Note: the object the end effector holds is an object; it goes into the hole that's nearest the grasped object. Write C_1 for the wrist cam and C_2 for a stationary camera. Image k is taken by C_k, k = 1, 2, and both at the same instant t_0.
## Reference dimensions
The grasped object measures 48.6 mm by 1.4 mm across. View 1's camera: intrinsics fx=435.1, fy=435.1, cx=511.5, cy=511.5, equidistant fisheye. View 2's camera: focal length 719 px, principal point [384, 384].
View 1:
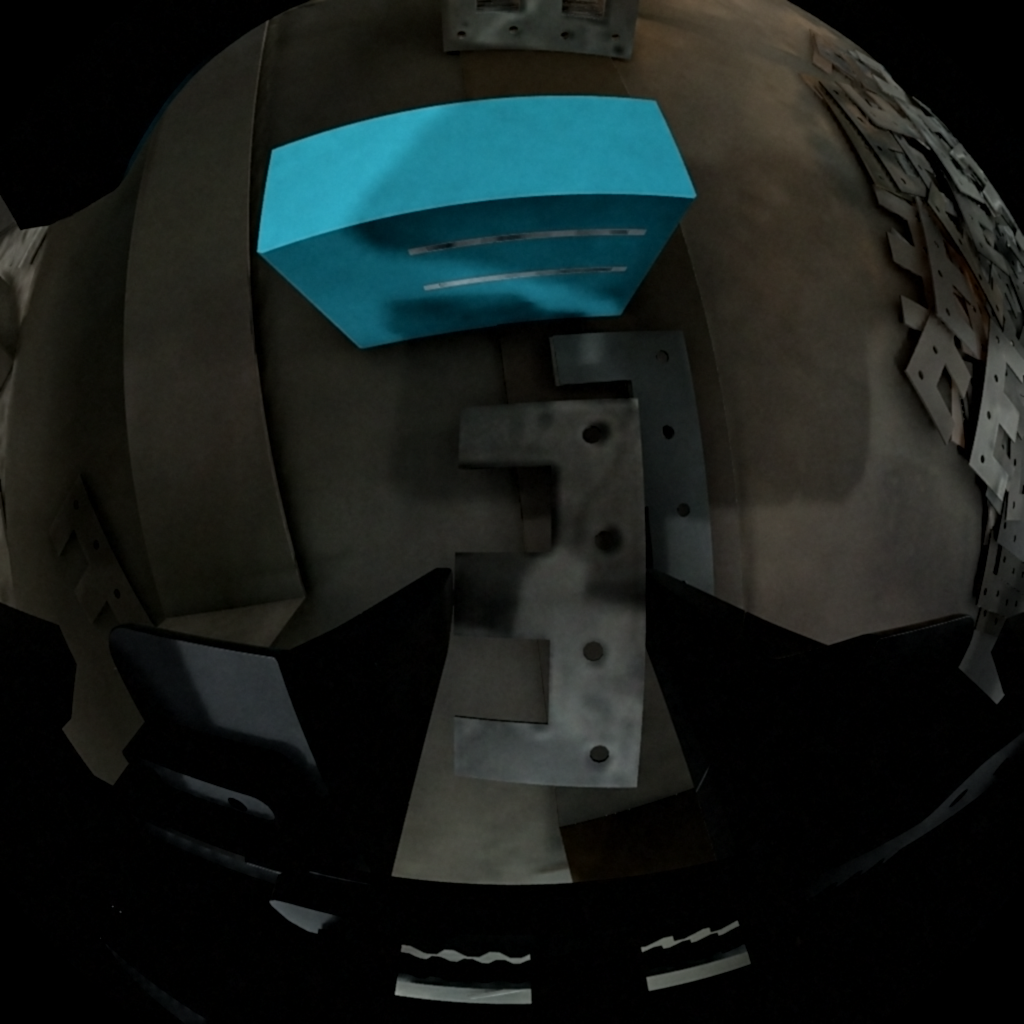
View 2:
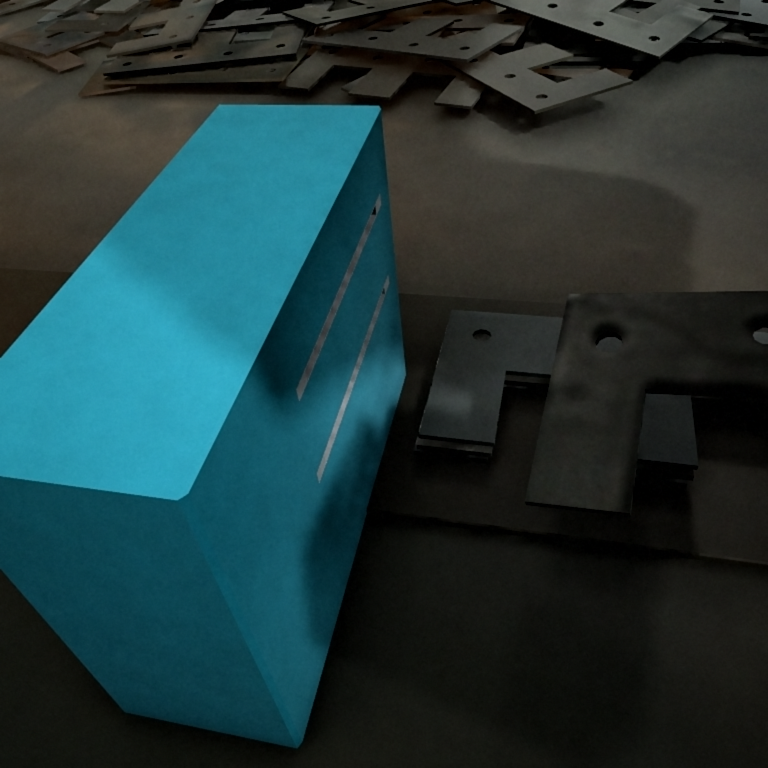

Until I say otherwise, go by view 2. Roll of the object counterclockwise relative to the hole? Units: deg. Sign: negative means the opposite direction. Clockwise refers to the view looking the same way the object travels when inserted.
11

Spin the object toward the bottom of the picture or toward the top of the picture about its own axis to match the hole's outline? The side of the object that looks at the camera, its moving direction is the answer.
Up

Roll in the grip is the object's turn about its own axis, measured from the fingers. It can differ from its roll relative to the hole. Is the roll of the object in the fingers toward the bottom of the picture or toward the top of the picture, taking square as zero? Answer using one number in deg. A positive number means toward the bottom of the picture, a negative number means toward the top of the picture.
12

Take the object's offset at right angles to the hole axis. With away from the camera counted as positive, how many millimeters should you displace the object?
-2.5 mm

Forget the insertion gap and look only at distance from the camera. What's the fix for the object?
Move it toward the camera.

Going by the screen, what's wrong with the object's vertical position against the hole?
It's low

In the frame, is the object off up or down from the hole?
down

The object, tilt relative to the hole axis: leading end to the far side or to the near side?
Far side

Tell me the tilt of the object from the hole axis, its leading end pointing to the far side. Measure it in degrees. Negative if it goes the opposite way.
14

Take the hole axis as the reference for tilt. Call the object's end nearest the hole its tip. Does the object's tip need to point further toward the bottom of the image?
No
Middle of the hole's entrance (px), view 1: [526, 274]
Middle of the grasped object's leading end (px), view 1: [547, 402]
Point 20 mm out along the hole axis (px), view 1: [537, 337]
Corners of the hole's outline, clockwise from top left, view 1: [439, 283], [612, 267], [610, 271], [440, 287]
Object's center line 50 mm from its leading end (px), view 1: [547, 591]
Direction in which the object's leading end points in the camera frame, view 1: [0.01, -0.99, 0.16]
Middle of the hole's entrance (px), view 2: [358, 364]
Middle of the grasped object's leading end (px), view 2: [548, 390]
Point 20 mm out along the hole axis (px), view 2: [456, 373]
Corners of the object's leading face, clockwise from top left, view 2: [567, 293], [569, 298], [526, 505], [524, 501]
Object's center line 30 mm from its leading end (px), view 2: [719, 398]
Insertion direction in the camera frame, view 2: [-0.97, -0.09, 0.22]
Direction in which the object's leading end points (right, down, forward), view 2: [-0.90, -0.04, 0.44]
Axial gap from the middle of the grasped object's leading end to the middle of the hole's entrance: 37.8 mm
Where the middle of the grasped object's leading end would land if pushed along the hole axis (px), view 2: [360, 373]
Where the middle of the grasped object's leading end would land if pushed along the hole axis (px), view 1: [528, 279]
